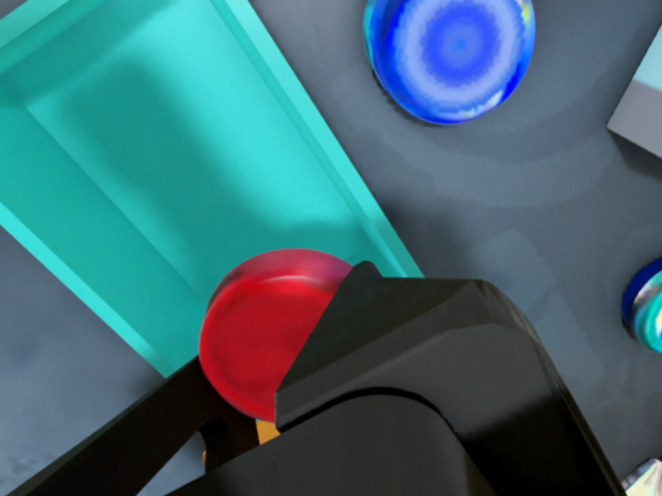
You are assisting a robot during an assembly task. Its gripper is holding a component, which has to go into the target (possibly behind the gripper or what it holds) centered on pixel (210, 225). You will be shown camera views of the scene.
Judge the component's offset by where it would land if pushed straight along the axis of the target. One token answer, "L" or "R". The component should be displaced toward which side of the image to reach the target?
L
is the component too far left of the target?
no
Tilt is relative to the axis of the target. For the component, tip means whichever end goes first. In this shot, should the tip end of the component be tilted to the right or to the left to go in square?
It should be tilted to the left.
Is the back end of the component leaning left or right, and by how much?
Left, 7°
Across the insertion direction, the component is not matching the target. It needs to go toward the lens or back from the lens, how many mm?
Toward the lens, 11 mm.
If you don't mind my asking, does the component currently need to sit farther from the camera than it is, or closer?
closer
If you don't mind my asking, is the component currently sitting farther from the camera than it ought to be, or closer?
farther
